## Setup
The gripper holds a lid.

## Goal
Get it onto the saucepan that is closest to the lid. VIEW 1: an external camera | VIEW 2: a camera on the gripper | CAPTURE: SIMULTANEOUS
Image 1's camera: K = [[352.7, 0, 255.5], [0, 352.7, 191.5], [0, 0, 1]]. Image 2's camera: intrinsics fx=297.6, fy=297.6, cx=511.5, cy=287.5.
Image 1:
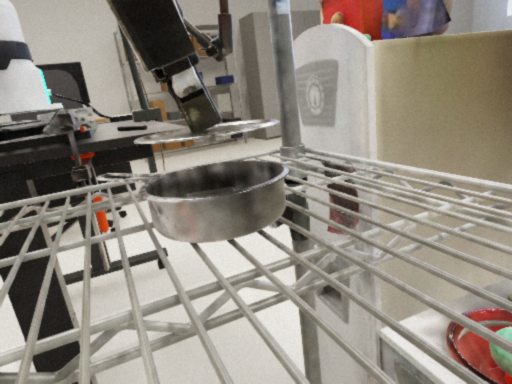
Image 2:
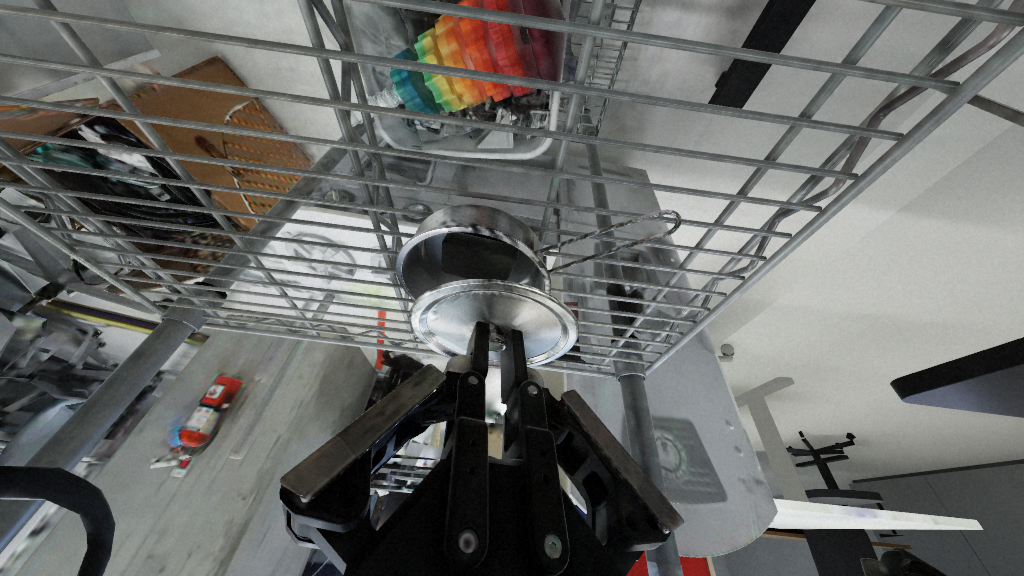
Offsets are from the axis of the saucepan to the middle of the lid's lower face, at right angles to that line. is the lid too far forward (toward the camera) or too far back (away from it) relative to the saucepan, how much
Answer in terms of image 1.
too far back, 17.7 mm
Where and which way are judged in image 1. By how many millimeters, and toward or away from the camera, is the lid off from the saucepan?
17.7 mm away from the camera.
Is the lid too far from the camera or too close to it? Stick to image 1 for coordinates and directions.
Too far from the camera, by 17.7 mm.
